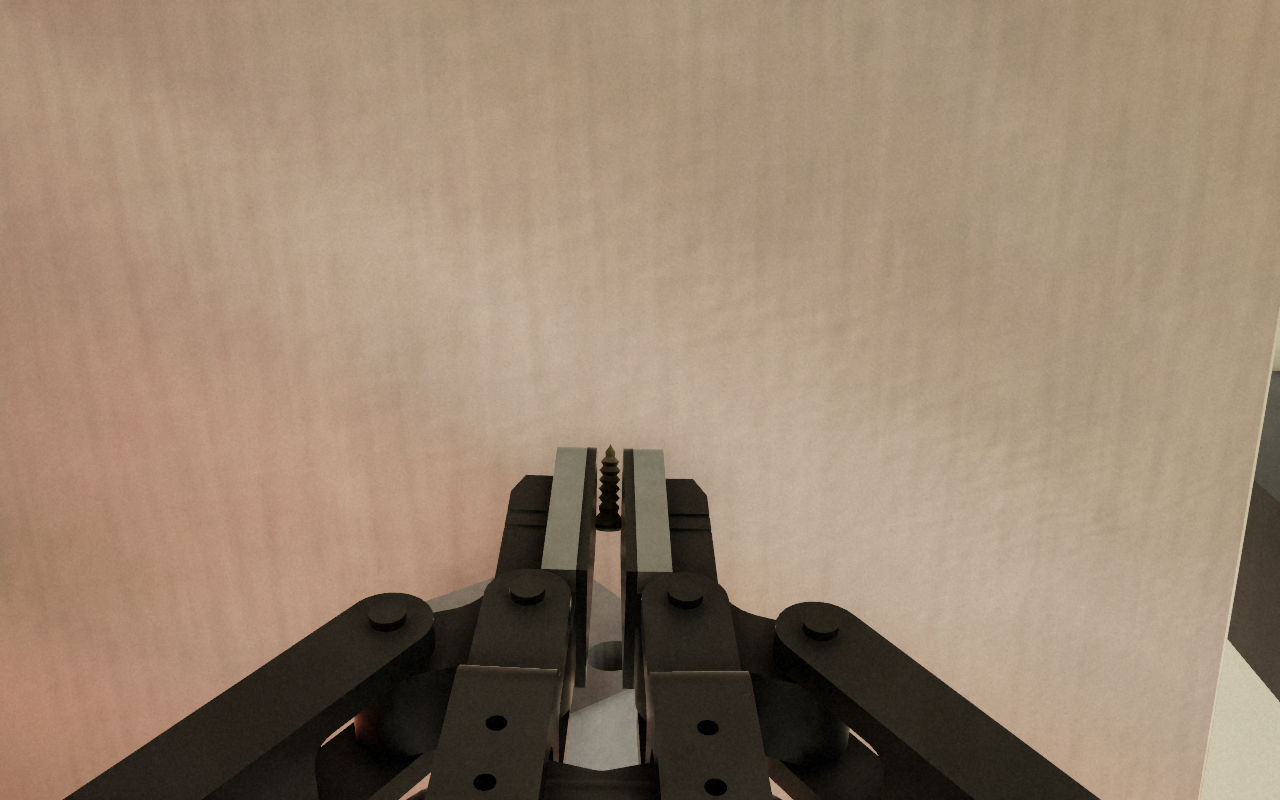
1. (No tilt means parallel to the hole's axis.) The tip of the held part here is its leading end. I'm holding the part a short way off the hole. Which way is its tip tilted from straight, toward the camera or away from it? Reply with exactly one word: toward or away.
toward

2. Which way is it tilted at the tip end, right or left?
left

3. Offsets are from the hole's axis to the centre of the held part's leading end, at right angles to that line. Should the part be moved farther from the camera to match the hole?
No

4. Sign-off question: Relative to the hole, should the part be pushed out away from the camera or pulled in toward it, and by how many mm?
In toward the camera, 2.0 mm

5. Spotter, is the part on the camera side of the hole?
No
